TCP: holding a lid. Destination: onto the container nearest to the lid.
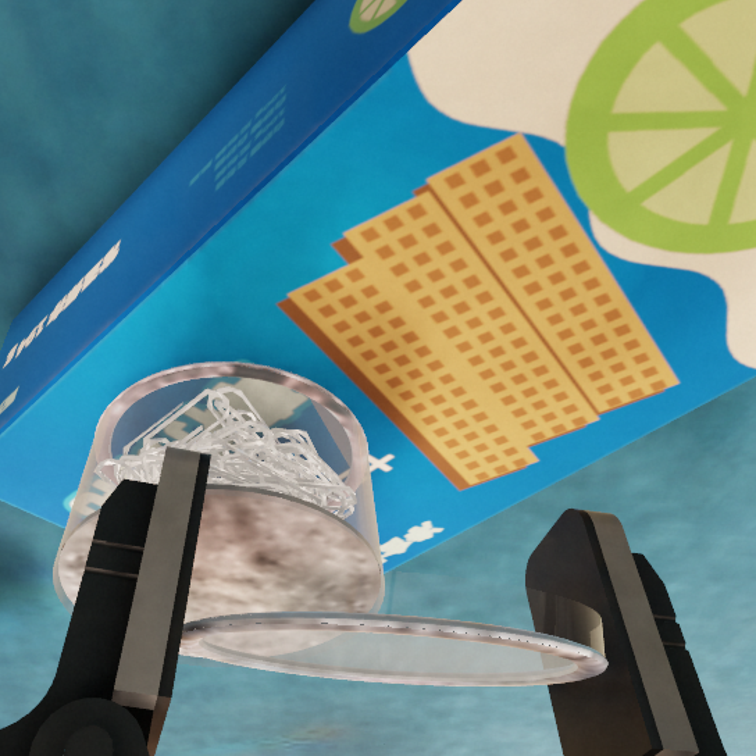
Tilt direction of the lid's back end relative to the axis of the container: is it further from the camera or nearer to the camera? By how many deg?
19.2 deg further
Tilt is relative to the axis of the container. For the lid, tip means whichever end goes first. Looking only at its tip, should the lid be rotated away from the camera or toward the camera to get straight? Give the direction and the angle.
Away from the camera, 19.2°
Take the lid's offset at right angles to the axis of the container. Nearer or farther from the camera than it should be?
nearer
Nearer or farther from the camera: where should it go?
farther
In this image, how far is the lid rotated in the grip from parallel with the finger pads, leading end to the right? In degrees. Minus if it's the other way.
-0.8
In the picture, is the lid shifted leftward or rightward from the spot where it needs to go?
It's shifted rightward.
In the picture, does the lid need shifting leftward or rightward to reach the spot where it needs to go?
It needs shifting leftward.
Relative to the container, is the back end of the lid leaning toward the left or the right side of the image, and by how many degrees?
Toward the left side, 3.7 degrees
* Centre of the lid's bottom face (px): (385,615)
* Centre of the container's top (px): (221,585)
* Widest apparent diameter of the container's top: 333 px
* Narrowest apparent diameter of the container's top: 173 px
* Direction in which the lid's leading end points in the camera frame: [0.07, -0.87, 0.48]
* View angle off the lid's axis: 80.8 deg
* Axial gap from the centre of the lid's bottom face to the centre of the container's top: 16.8 mm
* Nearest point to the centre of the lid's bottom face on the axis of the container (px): (213,679)
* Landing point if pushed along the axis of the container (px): (377,517)
